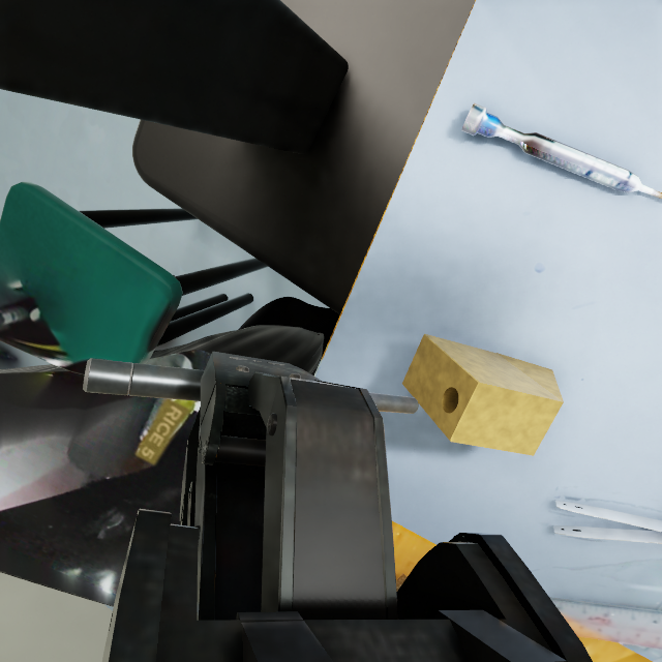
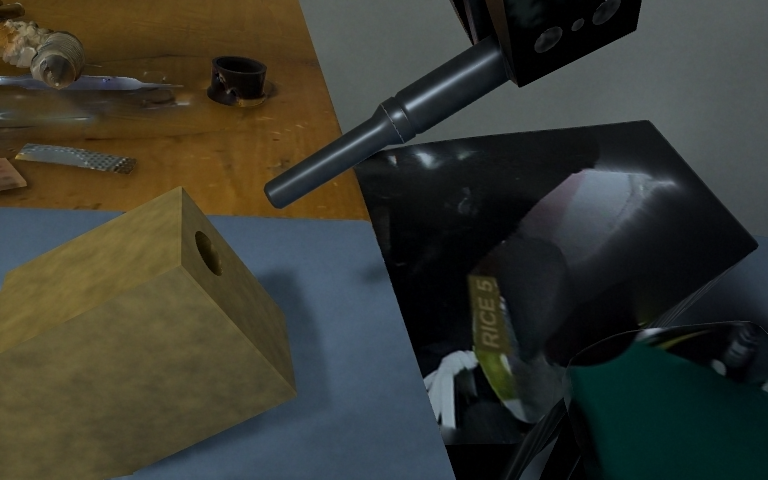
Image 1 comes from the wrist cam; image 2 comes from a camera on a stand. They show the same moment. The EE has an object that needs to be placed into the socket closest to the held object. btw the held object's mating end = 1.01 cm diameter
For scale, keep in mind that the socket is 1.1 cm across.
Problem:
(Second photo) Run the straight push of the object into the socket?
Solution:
Not yet. Tilt the object's rear end 5.2 degrees toward the bottom of the picture, pivoting on its leading end. Move the object 4.9 mm toward the bottom of the picture and 1.9 mm nearer to the camera. Then slide it straight in.
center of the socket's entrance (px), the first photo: (450, 400)
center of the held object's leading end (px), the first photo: (414, 405)
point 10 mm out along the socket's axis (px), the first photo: (430, 395)
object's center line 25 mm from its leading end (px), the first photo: (360, 400)
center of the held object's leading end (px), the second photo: (270, 198)
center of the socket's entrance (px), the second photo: (209, 253)
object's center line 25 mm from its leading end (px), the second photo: (367, 138)
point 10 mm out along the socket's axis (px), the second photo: (249, 233)
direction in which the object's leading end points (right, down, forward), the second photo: [-0.86, 0.51, 0.08]
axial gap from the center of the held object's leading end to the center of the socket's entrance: 17.2 mm
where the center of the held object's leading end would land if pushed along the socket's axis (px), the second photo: (201, 232)
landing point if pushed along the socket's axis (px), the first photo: (449, 412)
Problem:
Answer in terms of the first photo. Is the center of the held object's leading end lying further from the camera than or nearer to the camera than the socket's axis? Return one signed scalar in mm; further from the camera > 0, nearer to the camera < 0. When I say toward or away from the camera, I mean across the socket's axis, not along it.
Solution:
-0.9
